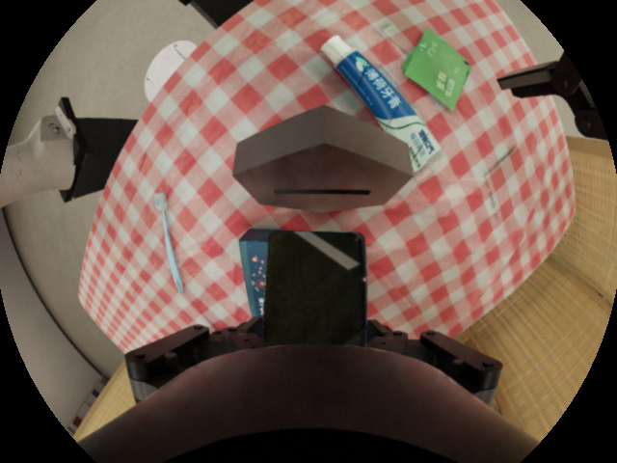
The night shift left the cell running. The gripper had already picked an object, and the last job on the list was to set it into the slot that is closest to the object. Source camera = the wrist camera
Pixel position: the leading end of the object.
(316, 231)

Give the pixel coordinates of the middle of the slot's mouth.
(322, 191)

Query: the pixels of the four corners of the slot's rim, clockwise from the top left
(273, 189), (372, 190), (369, 194), (275, 194)

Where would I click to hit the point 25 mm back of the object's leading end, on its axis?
(316, 262)

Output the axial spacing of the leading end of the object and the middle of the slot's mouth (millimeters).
33

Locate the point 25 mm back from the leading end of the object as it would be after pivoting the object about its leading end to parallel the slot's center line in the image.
(316, 263)

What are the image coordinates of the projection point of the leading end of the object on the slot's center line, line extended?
(322, 231)

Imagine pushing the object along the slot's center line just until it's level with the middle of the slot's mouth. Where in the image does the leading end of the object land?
(316, 191)

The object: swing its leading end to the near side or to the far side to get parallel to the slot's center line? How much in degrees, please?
13° to the near side

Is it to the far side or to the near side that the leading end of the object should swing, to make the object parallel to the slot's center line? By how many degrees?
13° to the near side

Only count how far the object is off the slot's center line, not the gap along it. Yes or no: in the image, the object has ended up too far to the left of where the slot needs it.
Yes

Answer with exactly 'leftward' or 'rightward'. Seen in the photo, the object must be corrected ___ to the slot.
rightward

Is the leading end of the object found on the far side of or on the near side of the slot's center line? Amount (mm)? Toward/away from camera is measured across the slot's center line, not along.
Unclear from this view: somewhere between 2 mm to the near side and 9 mm to the far side. A closer look or another angle would help.
